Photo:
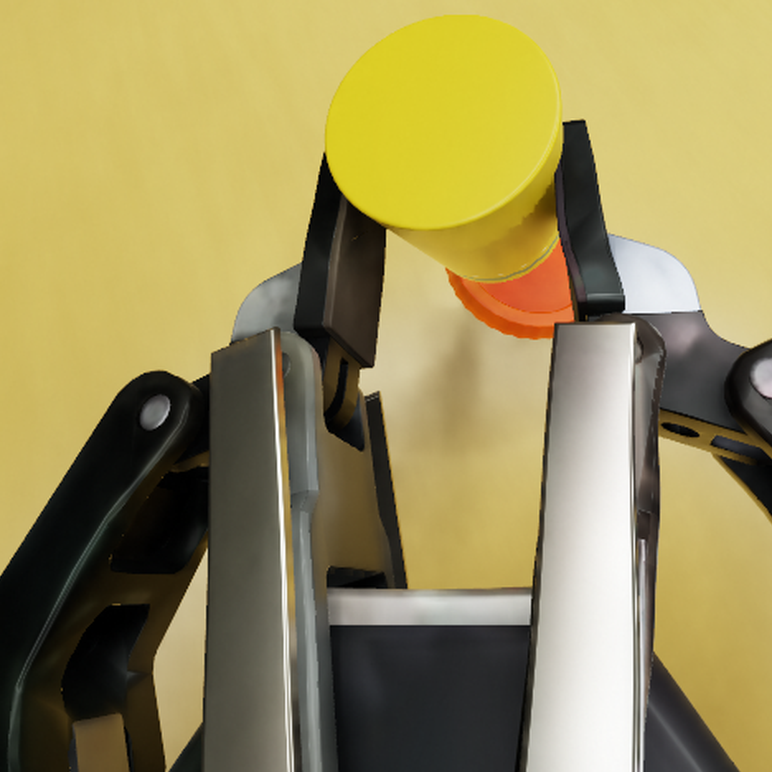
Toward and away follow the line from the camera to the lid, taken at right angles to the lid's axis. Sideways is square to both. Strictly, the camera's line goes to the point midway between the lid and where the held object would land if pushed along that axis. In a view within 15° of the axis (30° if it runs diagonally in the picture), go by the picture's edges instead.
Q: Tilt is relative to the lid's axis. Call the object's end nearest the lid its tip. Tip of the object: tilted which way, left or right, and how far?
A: 16° to the right
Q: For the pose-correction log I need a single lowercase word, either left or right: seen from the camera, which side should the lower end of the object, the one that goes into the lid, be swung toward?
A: left
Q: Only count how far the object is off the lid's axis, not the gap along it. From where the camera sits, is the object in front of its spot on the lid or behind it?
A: in front
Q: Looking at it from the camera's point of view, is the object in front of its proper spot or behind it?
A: front
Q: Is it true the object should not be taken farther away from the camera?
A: No
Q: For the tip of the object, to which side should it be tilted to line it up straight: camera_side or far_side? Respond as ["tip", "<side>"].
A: ["tip", "camera_side"]
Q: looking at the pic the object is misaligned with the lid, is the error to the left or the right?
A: to the left
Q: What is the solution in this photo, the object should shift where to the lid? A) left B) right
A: B
